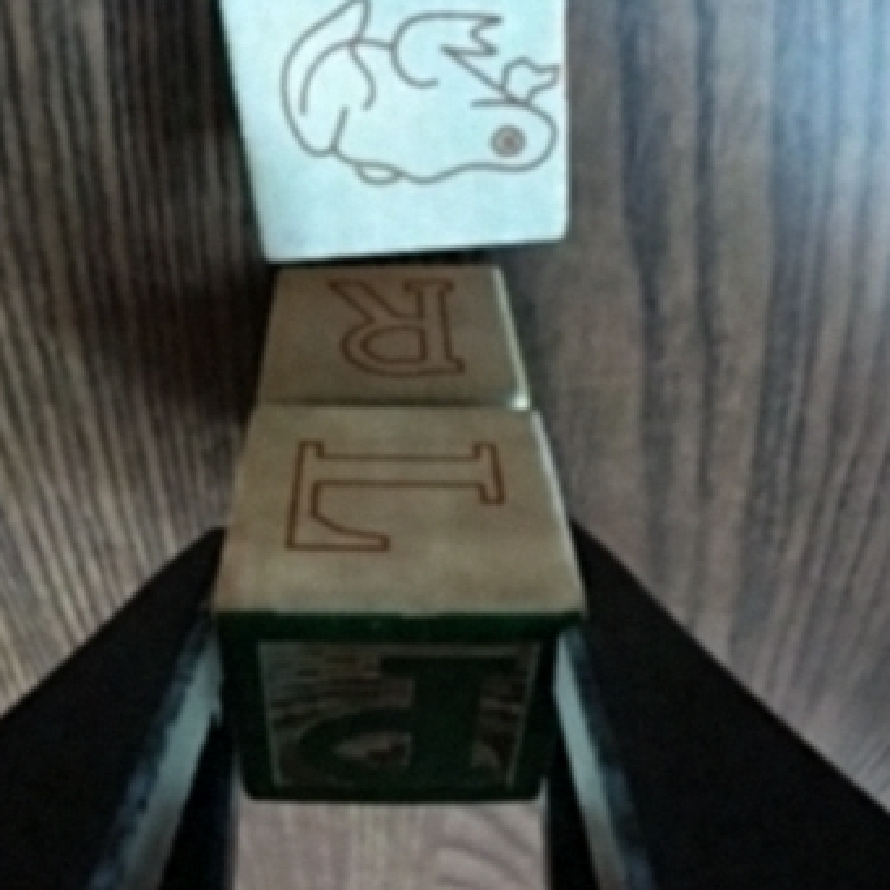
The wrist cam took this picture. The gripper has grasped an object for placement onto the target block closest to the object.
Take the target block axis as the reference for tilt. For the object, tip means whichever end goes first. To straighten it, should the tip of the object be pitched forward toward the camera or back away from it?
The tip should be pitched forward toward the camera.
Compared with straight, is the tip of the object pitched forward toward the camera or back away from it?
The tip is pitched back away from the camera.
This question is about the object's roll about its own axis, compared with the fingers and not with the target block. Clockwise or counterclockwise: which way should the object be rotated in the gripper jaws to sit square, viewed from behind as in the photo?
Counterclockwise
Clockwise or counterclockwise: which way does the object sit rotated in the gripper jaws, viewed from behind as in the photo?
Clockwise
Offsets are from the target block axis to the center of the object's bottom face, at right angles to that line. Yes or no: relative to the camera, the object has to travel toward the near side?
No
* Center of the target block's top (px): (392, 502)
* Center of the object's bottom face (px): (393, 511)
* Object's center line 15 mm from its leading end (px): (394, 608)
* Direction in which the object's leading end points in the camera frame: [0.00, -0.45, 0.89]
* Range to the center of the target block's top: 10.6 cm
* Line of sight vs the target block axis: 45°
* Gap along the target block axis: 3.2 mm
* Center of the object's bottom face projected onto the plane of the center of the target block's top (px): (393, 491)
